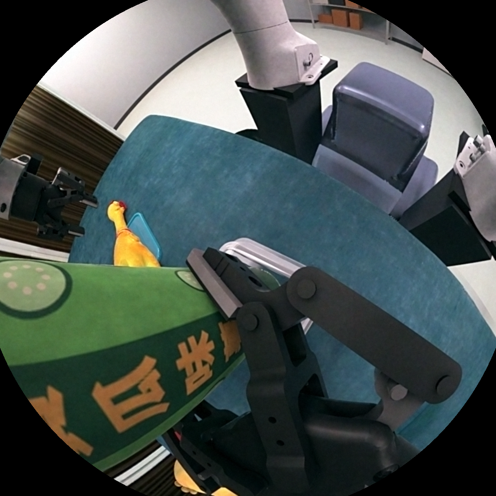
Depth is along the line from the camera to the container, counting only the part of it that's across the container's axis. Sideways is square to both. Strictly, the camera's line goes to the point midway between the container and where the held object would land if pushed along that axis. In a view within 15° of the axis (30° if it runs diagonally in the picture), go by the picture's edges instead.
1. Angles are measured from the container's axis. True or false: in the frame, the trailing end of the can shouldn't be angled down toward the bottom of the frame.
True

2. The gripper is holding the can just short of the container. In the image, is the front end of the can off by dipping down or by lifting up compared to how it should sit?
up

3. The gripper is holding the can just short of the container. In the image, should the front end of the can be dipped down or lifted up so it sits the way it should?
down

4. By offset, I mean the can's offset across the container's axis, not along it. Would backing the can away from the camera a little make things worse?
No

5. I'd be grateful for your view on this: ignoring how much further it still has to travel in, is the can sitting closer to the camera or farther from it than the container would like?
closer

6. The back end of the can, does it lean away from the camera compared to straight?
Yes

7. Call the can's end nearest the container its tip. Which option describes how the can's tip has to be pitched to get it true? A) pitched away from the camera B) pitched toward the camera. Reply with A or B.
A
